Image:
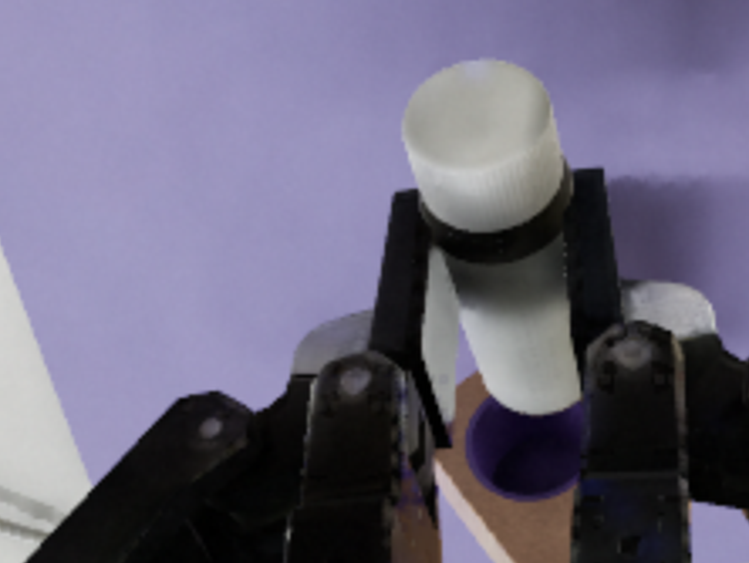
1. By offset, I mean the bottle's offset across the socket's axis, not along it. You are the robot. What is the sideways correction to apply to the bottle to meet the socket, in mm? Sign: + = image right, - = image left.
-6.1 mm

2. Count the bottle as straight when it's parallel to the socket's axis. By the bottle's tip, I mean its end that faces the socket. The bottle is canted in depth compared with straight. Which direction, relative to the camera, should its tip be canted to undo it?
Toward the camera

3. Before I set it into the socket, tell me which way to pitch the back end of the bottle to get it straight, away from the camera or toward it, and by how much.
Away from the camera by 3°
